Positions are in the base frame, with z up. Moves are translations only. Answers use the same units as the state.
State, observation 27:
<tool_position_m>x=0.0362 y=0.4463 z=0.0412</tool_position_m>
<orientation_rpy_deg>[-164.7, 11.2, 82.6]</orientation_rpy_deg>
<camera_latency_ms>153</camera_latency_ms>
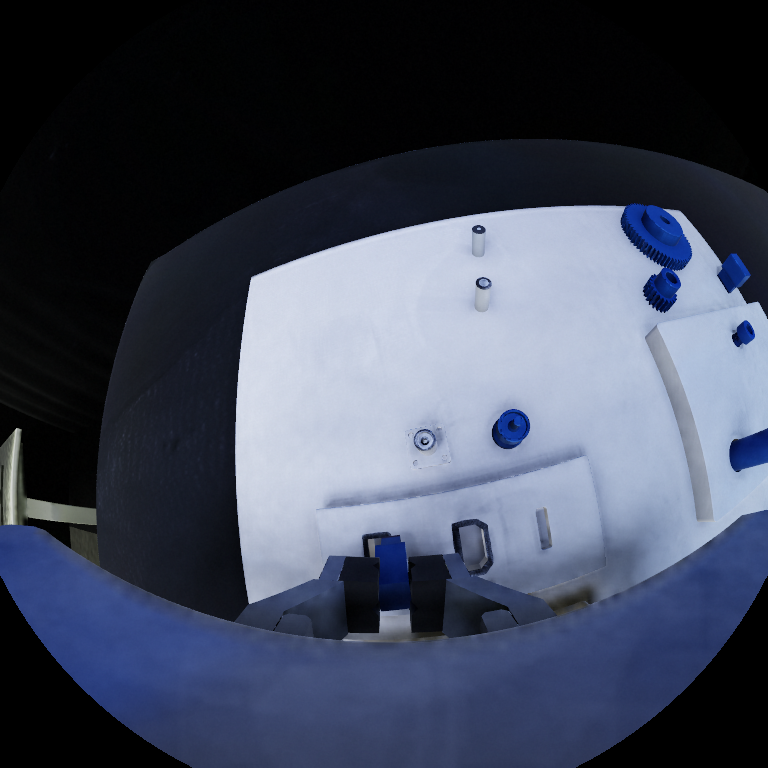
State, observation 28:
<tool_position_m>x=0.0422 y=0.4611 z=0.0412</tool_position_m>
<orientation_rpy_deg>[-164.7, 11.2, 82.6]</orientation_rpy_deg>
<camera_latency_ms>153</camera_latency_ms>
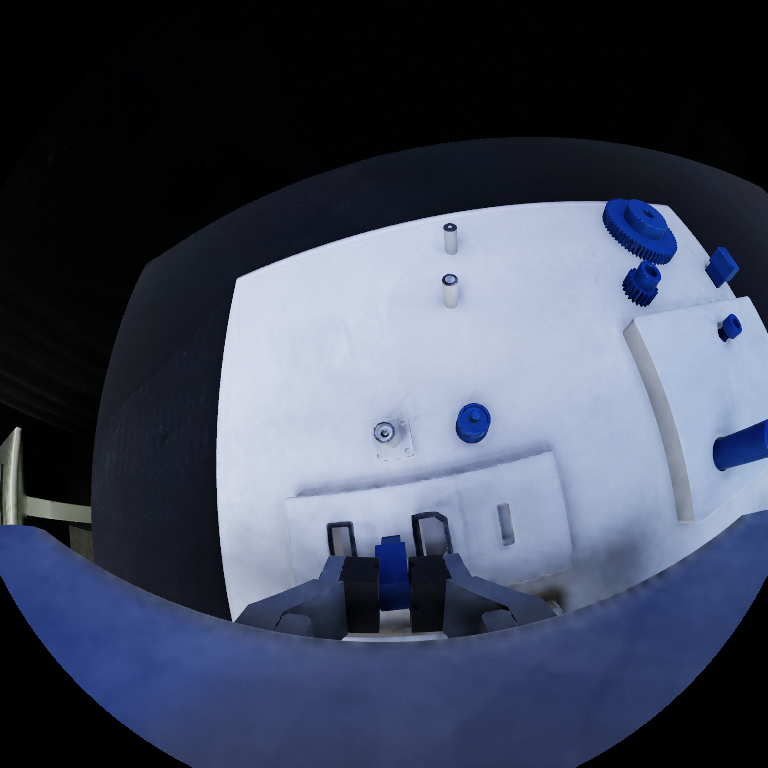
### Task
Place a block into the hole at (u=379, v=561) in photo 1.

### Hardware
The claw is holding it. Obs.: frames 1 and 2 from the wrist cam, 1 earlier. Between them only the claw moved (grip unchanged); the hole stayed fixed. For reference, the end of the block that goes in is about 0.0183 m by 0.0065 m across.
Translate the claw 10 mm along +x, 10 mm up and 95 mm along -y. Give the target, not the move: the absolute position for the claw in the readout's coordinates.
x=0.0522 y=0.3661 z=0.0512
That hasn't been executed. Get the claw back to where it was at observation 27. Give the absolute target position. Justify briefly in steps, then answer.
Now at x=0.0422 y=0.4611 z=0.0412
Move by x=-0.0060 y=-0.0148 z=0.0000
x: 0.0422 - 0.0060 = 0.0362
y: 0.4611 - 0.0148 = 0.4463
z: 0.0412 + 0.0000 = 0.0412
Answer: x=0.0362 y=0.4463 z=0.0412
